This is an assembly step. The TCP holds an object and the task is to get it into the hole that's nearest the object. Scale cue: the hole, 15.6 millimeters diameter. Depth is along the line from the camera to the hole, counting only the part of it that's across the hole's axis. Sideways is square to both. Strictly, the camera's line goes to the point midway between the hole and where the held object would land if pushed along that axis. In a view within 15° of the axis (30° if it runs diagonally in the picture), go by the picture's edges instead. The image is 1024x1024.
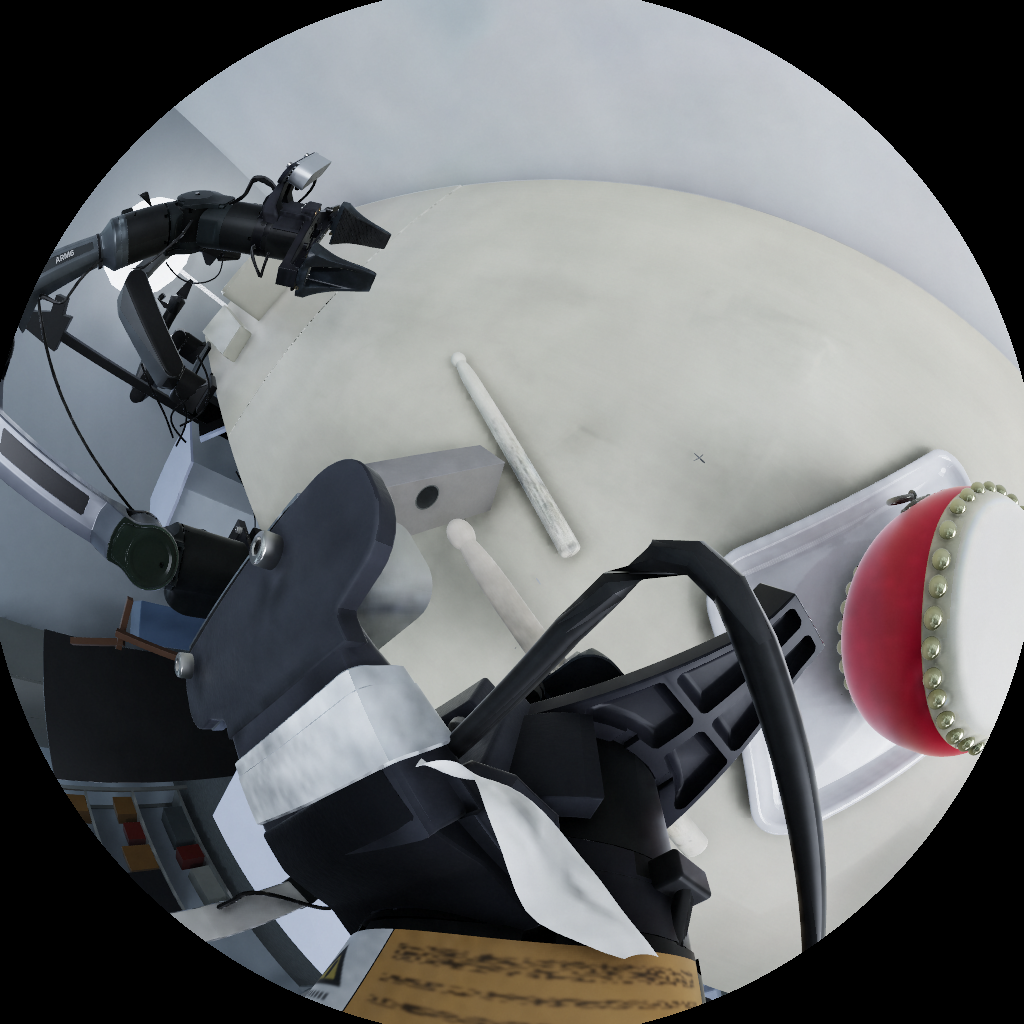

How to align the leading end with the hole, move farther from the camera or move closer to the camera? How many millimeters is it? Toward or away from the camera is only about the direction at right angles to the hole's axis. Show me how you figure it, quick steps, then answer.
Leading end at [452, 521], hole at [427, 497]
Gap along the axis ≈ 24.8 mm
Pushed straight in, it lands at [427, 498]
Its miss has a component of 0.6 px farther from the camera
Scale that way ≈ 1.07 px/mm
Offset = 0.6 / 1.07 = 0.6 mm
Final answer: Closer, 0.6 mm
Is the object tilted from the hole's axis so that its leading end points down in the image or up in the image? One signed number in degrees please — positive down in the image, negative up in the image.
-12
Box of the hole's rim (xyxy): [416, 486, 438, 508]
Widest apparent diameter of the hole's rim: 26 px
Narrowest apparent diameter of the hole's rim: 17 px
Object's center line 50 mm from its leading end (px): [501, 593]
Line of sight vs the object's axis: 62°
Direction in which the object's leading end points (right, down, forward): [-0.56, -0.73, 0.40]
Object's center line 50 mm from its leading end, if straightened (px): [513, 578]
